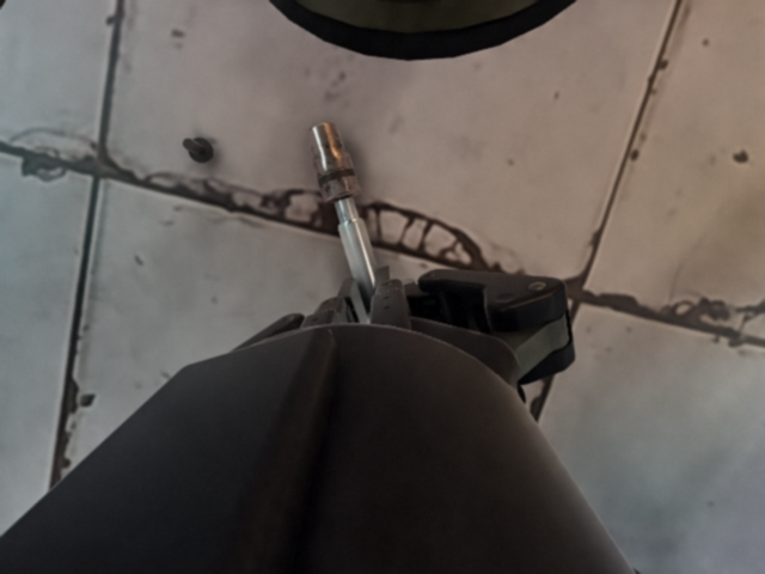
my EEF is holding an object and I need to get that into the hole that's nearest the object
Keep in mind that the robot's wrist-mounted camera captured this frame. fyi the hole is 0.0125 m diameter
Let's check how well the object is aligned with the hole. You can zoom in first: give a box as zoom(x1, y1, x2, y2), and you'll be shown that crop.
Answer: zoom(300, 160, 420, 280)
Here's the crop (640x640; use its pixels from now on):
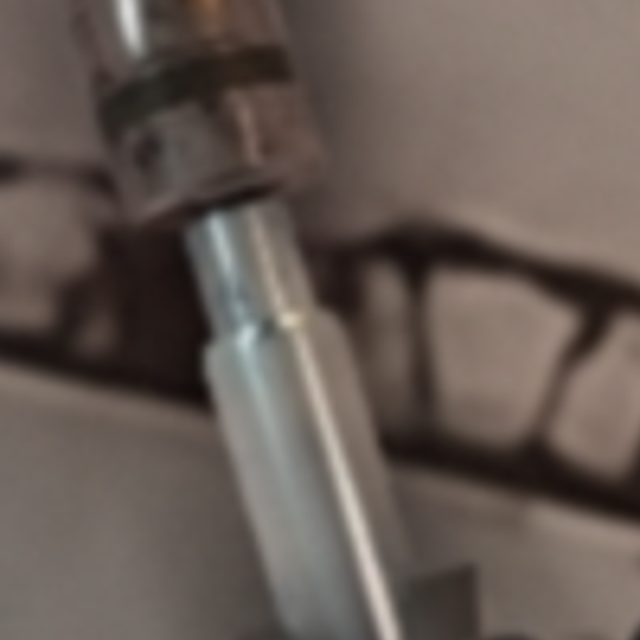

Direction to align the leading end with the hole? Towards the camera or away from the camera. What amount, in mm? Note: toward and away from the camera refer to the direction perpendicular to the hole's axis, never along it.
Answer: Can't tell exactly from this view: probably between 5 mm towards and 13 mm away. A closer look or another angle would help.

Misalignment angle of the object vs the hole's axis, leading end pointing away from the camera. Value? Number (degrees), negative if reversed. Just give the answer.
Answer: 4
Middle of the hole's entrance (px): (229, 200)
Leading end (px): (234, 220)
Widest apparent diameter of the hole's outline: 118 px
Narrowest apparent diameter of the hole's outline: 19 px
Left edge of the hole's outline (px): (172, 218)
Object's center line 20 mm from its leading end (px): (291, 404)
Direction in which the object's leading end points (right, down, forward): [-0.29, -0.95, -0.06]
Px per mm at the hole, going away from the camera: 1.5
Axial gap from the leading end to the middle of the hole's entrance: 2 mm
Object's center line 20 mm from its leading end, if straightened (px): (294, 404)
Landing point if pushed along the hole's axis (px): (227, 198)
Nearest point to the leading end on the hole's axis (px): (237, 223)
